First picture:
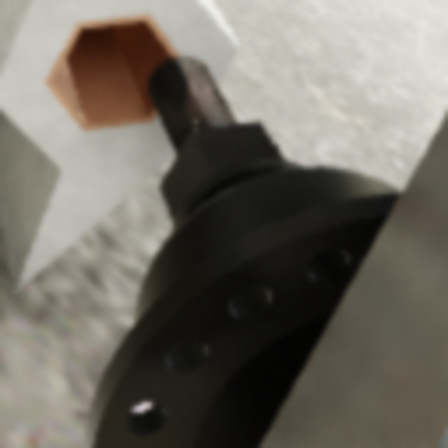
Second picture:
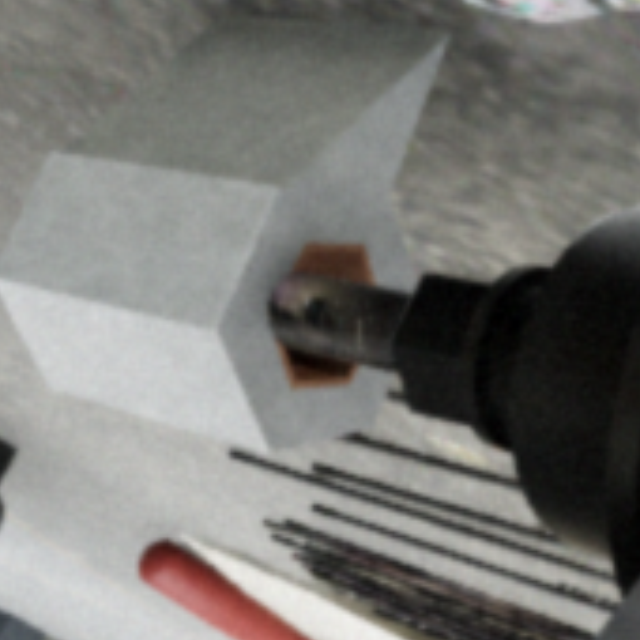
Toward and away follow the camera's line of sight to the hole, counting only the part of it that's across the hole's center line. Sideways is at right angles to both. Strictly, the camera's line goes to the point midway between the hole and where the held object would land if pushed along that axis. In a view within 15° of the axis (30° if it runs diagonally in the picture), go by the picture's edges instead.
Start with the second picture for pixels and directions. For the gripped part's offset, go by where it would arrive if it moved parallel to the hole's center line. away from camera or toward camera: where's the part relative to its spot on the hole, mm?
toward camera, 7.1 mm

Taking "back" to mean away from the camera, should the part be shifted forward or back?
back
